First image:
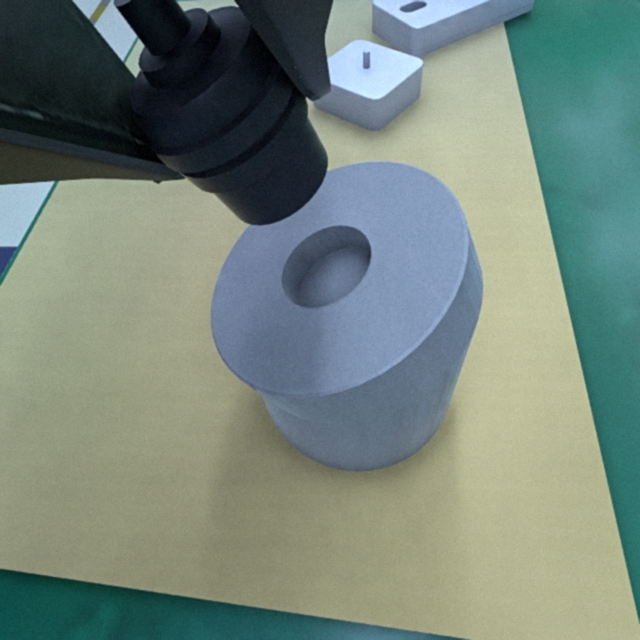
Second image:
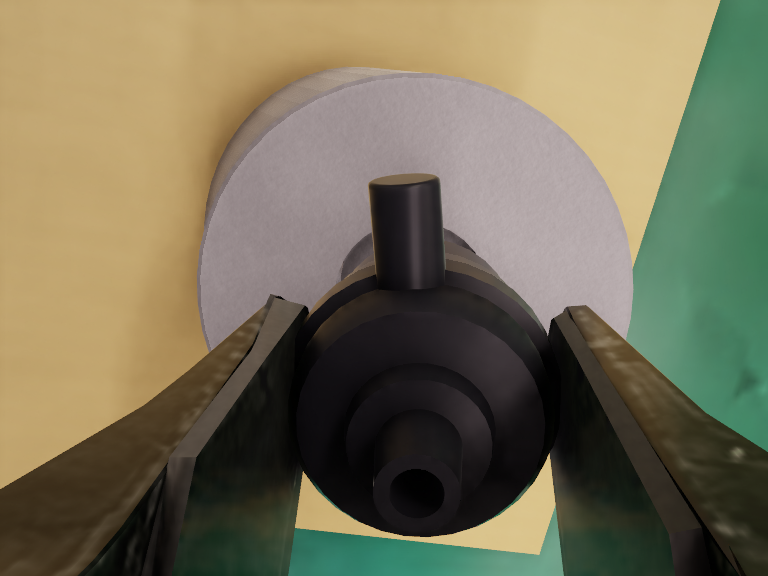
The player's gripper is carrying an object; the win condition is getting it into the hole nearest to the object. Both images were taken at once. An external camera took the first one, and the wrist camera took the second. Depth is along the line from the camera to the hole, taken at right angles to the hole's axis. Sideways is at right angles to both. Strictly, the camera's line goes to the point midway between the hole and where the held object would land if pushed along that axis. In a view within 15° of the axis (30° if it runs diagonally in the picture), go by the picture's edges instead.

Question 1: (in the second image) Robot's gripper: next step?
Swing the object's tail end 4° toward the top of the picture, pivoting on its leading end. Move the object 2.6 mm to the left and 3.6 mm toward the bottom of the picture. Then push it straight in.
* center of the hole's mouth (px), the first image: (324, 264)
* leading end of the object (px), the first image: (278, 179)
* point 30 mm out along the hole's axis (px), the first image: (274, 198)
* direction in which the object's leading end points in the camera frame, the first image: [0.43, 0.43, 0.79]
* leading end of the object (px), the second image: (424, 326)
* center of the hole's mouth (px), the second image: (411, 297)
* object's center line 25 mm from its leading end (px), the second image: (421, 391)
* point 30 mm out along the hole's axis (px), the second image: (407, 343)
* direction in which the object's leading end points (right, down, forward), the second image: [0.06, -0.30, 0.95]
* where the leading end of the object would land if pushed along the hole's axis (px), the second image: (425, 279)
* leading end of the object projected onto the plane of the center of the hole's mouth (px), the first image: (330, 252)
